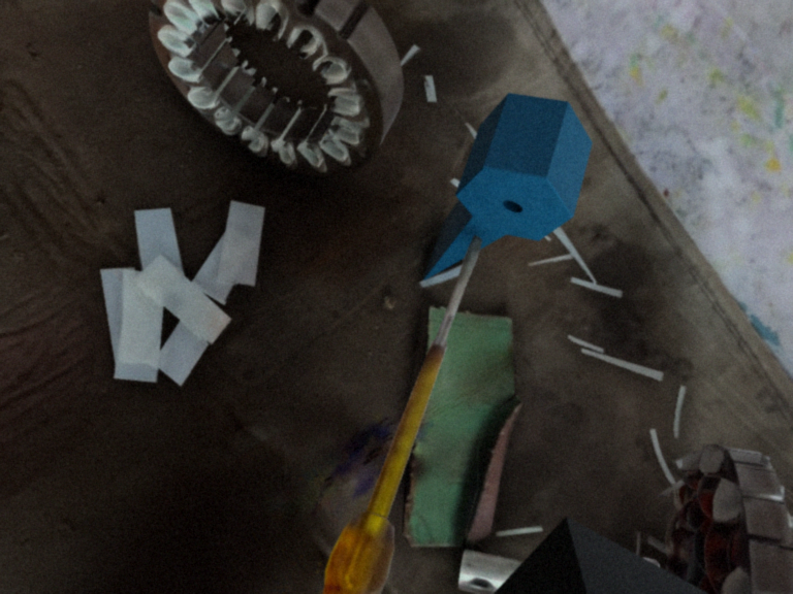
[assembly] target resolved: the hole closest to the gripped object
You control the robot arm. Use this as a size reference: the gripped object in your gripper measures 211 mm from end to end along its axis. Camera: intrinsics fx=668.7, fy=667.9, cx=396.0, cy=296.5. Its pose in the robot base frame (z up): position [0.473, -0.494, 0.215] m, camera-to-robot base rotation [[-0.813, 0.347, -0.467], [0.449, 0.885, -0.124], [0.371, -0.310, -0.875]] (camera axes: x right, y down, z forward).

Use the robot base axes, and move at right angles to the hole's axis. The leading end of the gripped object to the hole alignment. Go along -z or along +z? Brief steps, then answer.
Move right ≈ 8.4 mm, along [-0.62, 0.71, 0.35]
Move to the far side ≈ -20.9 mm, along [-0.23, 0.26, -0.94]
z: 8.4 × 0.35 + -20.9 × -0.94 = 22.6 mm
Answer: +z
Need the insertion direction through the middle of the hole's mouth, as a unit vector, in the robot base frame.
[-0.75, -0.66, 0.00]
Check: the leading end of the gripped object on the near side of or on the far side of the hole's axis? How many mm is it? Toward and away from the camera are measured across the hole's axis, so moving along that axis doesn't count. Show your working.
Leading end at [478, 237], hole at [512, 206]
Gap along the axis ≈ 2.8 mm
Pushed straight in, it lands at [480, 231]
Its miss has a component of 32.9 px to the far side
Scale that way ≈ 1.58 px/mm
Offset = 32.9 / 1.58 = 20.8 mm
Answer: 20.8 mm to the far side
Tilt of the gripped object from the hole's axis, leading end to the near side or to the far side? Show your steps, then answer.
If it were straight, the gripped object would be seen about 57° from end-on
It's seen about 52° from end-on
Its back end leans 57 - 52 = 5° to the near side, so its leading end points to the far side
Answer: far side
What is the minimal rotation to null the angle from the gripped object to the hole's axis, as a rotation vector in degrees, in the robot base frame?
[-3, 3, 3]
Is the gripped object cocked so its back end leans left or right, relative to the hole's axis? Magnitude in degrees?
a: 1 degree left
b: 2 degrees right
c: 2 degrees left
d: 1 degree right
c
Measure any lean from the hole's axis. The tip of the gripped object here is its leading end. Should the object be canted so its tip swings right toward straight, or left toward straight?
Left
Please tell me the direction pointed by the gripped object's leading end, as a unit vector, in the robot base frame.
[-0.79, -0.61, -0.08]
